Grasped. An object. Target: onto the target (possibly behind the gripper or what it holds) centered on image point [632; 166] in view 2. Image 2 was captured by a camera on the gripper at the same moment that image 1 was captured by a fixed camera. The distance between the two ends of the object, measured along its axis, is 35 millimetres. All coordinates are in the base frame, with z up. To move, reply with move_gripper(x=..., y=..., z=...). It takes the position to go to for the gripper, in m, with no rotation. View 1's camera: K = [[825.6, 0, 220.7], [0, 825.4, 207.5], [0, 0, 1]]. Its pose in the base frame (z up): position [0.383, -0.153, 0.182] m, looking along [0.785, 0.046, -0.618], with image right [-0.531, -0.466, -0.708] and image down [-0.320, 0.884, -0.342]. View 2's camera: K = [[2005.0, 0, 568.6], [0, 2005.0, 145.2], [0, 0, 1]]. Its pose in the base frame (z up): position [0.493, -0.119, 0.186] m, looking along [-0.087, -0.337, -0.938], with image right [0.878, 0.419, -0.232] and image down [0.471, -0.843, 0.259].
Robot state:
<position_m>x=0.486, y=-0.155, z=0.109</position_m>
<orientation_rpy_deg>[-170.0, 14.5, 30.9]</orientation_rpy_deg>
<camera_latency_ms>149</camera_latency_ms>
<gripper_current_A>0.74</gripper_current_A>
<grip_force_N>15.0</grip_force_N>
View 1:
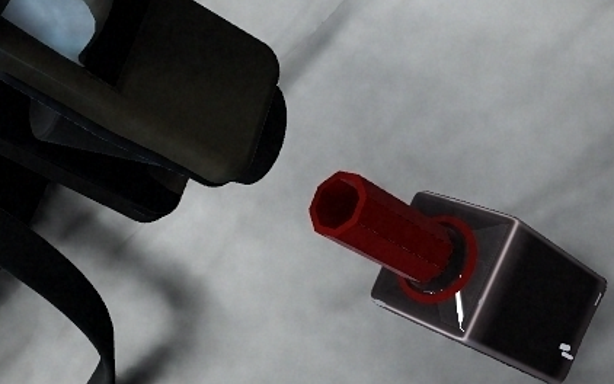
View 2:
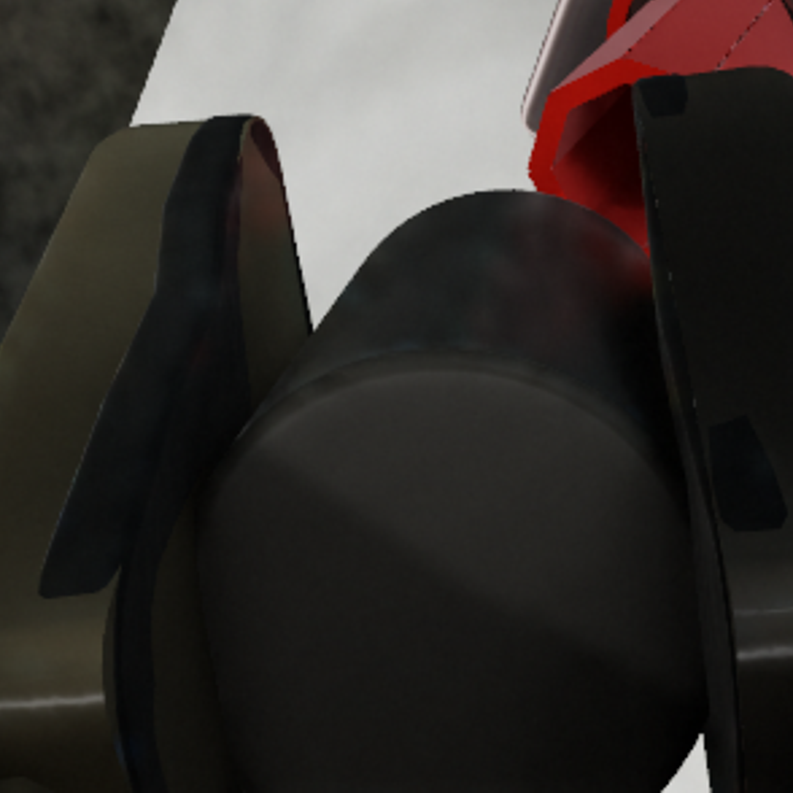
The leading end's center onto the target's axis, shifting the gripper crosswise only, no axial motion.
move_gripper(x=0.486, y=-0.151, z=0.109)
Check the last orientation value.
[-170.0, 14.5, 30.9]
